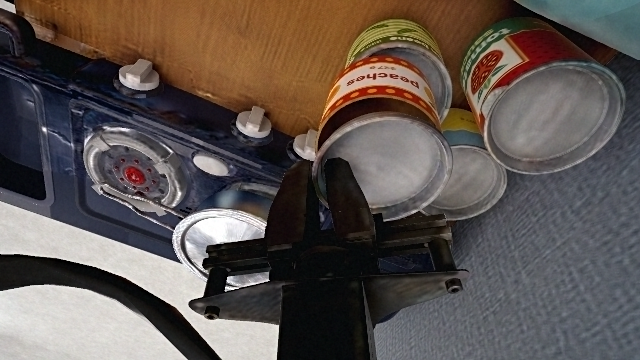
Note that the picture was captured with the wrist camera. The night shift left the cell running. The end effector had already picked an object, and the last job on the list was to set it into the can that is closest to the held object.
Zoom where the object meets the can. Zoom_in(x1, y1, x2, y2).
zoom_in(250, 0, 500, 250)
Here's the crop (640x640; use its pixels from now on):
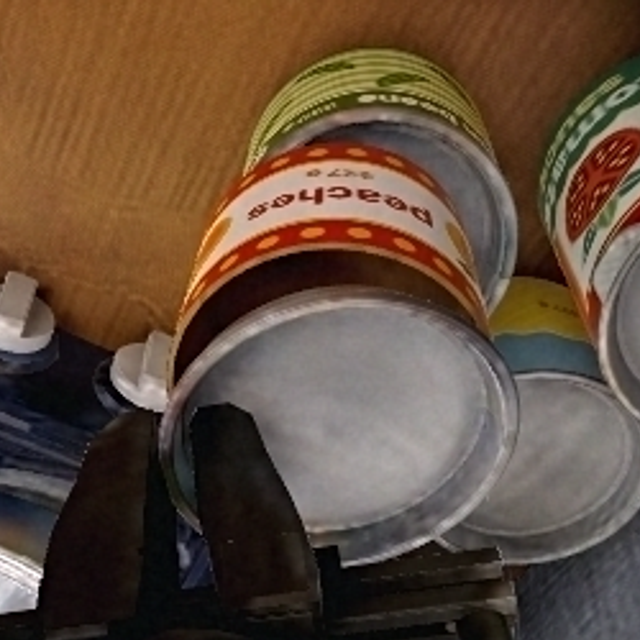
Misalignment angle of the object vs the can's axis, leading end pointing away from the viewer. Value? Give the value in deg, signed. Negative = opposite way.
-5
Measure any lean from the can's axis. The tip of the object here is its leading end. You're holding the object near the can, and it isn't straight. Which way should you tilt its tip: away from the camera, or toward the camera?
away
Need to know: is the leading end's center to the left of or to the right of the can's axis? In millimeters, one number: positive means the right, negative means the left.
+0.6
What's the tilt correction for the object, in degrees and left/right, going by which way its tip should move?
9° right
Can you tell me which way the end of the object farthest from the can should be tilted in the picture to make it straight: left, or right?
Left
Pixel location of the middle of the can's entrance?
[327, 392]
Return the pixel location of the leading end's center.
[330, 419]
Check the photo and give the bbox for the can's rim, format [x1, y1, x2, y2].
[172, 249, 491, 511]
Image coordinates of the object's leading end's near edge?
[335, 283]
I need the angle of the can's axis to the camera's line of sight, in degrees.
33
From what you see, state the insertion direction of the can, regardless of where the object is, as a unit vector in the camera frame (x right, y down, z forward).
[0.14, -0.61, 0.78]
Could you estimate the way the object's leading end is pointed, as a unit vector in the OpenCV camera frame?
[-0.04, -0.66, 0.75]
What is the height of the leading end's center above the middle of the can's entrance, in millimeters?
9.1
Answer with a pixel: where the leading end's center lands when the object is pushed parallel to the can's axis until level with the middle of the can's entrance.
[330, 393]
